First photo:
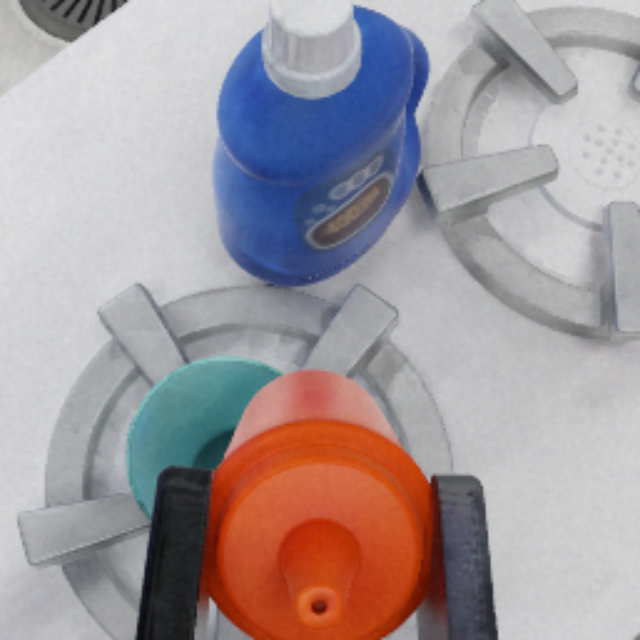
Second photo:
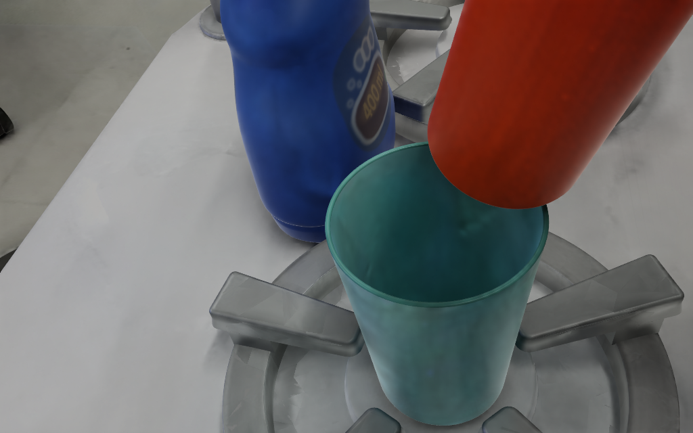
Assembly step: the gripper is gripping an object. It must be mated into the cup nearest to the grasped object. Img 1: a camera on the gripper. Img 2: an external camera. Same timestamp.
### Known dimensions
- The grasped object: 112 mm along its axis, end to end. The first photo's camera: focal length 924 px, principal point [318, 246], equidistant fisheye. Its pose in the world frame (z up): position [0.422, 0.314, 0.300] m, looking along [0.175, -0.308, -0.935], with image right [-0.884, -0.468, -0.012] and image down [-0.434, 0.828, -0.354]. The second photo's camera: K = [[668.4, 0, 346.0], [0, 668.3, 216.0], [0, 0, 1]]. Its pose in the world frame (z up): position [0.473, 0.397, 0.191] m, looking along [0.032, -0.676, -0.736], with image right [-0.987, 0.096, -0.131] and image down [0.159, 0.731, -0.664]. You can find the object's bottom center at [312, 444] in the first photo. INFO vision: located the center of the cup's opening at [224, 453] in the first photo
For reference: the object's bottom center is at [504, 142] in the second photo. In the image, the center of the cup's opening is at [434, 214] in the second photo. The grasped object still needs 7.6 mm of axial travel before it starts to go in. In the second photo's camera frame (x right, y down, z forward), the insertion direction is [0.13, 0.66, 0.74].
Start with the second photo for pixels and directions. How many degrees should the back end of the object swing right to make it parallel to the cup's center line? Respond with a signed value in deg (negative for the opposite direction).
-13
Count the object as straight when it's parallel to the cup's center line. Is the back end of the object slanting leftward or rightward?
It slants rightward.
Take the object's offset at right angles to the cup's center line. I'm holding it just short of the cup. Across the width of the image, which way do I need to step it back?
To the left.
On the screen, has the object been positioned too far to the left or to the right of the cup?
It has been positioned too far to the right.
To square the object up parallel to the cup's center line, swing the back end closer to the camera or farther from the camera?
farther
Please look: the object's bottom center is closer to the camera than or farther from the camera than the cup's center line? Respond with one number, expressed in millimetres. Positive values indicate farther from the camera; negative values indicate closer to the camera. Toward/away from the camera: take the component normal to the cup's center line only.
14.8
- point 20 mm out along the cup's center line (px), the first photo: [214, 441]
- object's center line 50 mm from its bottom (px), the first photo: [315, 489]
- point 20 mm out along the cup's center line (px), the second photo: [430, 147]
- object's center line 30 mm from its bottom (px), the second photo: [549, 49]
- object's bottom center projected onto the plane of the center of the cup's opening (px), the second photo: [502, 167]
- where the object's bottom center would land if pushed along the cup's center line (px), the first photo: [313, 448]
